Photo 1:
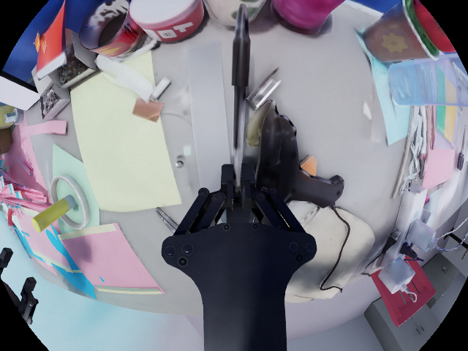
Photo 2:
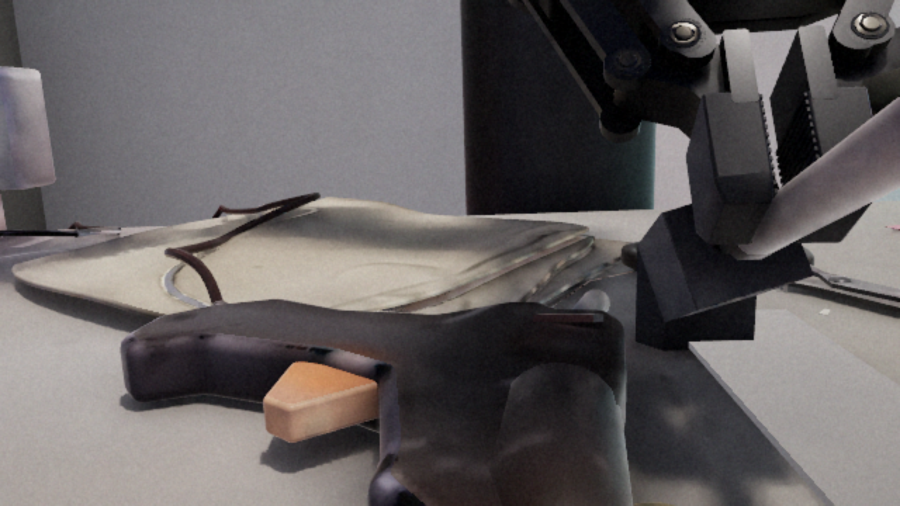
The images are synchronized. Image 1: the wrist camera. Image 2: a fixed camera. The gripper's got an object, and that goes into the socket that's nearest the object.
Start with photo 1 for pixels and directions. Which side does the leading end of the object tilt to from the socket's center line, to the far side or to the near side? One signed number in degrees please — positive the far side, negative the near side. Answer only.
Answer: 0
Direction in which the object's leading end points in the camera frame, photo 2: [0.14, 0.15, 0.98]
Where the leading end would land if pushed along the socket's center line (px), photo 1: (235, 197)
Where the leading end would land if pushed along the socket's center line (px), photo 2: (734, 249)
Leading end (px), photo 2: (745, 242)
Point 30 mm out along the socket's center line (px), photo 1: (237, 172)
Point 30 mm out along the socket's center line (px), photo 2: (782, 198)
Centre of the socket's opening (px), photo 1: (236, 199)
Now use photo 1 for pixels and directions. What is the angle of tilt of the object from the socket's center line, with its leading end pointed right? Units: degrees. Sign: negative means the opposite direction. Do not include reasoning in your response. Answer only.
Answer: 0
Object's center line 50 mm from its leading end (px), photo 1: (238, 138)
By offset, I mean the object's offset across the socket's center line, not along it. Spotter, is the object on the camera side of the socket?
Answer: No
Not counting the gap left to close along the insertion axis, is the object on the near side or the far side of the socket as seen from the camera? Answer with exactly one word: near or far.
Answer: far
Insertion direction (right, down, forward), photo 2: [0.13, 0.16, 0.98]
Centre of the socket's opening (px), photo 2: (732, 234)
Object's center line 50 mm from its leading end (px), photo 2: (862, 169)
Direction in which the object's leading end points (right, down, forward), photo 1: [-0.02, 0.79, 0.61]
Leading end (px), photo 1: (235, 191)
